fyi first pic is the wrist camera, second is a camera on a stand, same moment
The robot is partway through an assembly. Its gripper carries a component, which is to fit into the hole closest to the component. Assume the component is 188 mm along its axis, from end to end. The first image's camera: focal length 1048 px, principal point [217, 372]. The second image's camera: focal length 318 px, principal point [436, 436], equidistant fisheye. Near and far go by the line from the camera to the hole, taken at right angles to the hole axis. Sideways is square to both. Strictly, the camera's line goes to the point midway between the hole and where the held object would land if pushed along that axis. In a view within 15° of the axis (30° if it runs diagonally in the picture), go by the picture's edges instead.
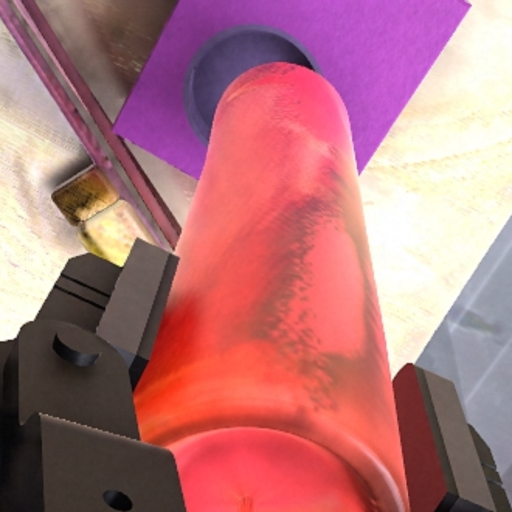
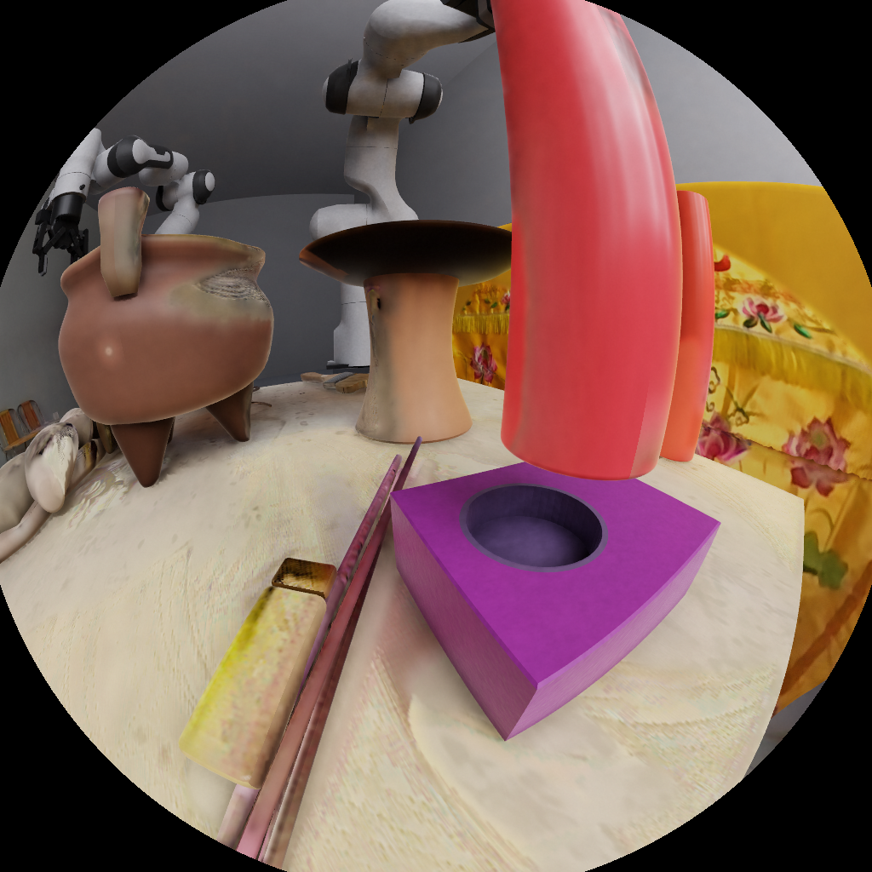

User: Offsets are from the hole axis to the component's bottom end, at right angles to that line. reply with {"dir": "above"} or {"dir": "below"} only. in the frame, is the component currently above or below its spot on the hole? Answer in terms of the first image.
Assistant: {"dir": "below"}
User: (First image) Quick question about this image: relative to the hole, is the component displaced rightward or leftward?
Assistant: It's displaced rightward.
